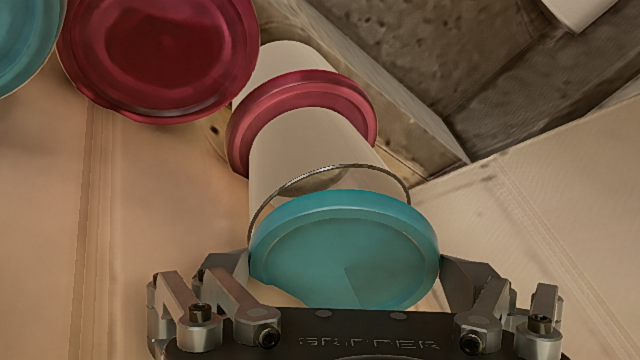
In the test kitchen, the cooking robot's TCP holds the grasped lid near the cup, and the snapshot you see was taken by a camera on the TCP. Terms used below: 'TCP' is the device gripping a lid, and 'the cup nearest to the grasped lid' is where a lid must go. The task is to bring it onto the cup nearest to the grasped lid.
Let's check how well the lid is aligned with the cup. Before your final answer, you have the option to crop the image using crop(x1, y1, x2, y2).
crop(140, 20, 480, 360)
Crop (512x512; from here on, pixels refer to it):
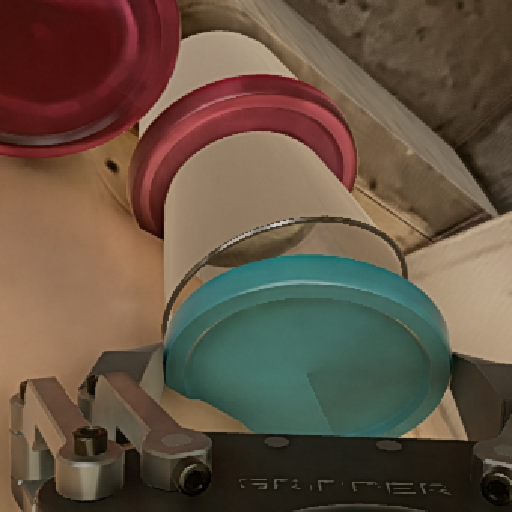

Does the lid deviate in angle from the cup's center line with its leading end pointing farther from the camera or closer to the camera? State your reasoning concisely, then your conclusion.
If it were straight, the lid would be seen about 56° from end-on
It's seen about 51° from end-on
Its tail end leans 56 - 51 = 5° closer to the camera, so its leading end points farther from the camera
=> Farther

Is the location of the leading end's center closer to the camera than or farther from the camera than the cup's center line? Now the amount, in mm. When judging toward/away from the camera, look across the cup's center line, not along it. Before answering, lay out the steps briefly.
Leading end at [306, 356], cup at [289, 314]
Gap along the axis ≈ 16.0 mm
Pushed straight on, it lands at [290, 314]
Its miss has a component of 0.9 px farther from the camera
Scale that way ≈ 2.05 px/mm
Offset = 0.9 / 2.05 = 0.4 mm
=> Farther, 0.4 mm

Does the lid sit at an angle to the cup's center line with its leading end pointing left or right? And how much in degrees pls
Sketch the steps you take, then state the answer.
Leading end at [306, 356]
10 mm back along its center line: [307, 384]
If it were straight, that would be at [316, 384]
The difference has a component of 9.2 px left
At about 3.61 px/mm, that's 9.2 / 3.61 = 2.5 mm
Its tail end leans asin(2.5 / 10) = 14° that way, so its leading end points right
=> Right, 14°

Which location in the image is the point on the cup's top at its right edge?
[409, 269]

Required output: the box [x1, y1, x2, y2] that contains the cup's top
[162, 218, 408, 392]
